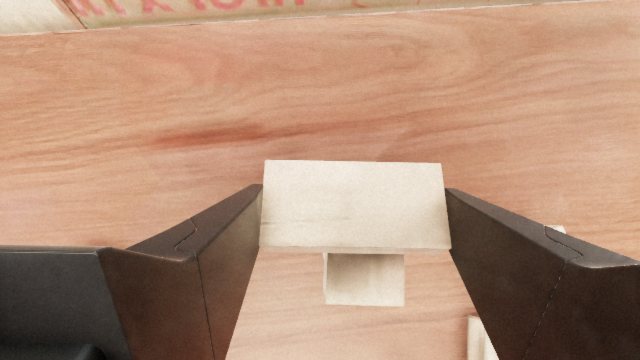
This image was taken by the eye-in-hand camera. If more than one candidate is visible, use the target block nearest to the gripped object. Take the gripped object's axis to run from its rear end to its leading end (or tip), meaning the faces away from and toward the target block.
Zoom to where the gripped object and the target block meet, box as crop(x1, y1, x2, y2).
crop(240, 10, 590, 360)
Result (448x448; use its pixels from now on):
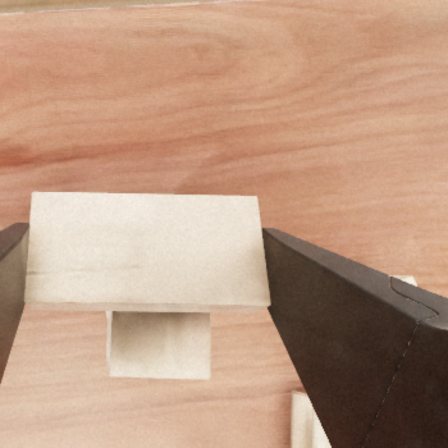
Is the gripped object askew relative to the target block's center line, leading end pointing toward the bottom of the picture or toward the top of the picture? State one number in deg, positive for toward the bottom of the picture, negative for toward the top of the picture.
+13
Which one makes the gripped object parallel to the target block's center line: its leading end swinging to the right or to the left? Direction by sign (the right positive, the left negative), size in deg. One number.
0
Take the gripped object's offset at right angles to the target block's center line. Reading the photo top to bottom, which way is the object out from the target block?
Toward the top
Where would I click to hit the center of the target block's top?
(160, 327)
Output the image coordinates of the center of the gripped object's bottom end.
(141, 260)
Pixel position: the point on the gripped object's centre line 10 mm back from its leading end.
(145, 250)
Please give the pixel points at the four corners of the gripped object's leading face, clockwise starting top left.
(38, 210), (240, 214), (251, 313), (31, 310)
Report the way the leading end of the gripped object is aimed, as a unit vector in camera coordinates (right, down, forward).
[-0.02, 0.34, 0.94]
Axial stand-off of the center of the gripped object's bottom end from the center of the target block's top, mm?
Hard to tell from nearly end-on: probably 0 to 14 mm. A side view would help.
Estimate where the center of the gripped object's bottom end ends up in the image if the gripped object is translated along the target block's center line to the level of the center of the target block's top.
(138, 260)
